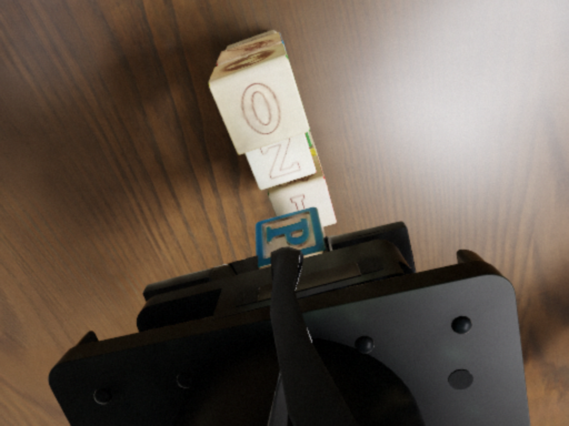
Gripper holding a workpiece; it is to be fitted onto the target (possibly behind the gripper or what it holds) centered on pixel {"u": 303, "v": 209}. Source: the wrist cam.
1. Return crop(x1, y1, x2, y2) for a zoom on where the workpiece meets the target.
crop(180, 130, 360, 310)
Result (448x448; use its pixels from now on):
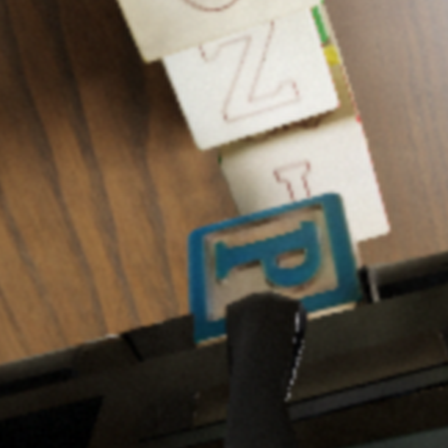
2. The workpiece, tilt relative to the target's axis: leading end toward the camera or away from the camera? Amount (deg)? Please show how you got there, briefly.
If it were straight, the workpiece would be seen about 35° from end-on
It's seen about 43° from end-on
Its tail end leans 43 - 35 = 8° away from the camera, so its leading end points toward the camera
=> 8 deg toward
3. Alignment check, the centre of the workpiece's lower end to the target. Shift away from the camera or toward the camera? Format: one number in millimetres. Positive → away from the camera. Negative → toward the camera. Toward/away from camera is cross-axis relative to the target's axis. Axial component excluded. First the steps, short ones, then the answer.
Leading end at [283, 265], target at [306, 199]
Gap along the axis ≈ 19.7 mm
Pushed straight on, it lands at [276, 212]
Its miss has a component of 7.8 px away from the camera
Scale that way ≈ 4.07 px/mm
Offset = 7.8 / 4.07 = 1.9 mm
=> -1.9
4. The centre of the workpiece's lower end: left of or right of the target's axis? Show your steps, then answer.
Leading end at [283, 265], target at [306, 199]
Gap along the axis ≈ 19.7 mm
Pushed straight on, it lands at [276, 212]
Its miss has a component of 32.3 px left
Scale that way ≈ 4.78 px/mm
Offset = 32.3 / 4.78 = 6.8 mm
=> Left
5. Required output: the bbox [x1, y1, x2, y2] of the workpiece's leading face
[186, 187, 373, 334]
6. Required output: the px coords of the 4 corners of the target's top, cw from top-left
[216, 161], [360, 119], [392, 234], [257, 272]
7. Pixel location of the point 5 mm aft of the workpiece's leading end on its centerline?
[286, 283]
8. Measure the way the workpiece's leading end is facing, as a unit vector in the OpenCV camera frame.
[-0.07, -0.63, 0.77]
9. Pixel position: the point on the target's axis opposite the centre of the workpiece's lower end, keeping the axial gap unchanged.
[317, 251]
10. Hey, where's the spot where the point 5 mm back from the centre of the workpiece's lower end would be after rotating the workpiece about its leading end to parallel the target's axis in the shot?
[285, 280]
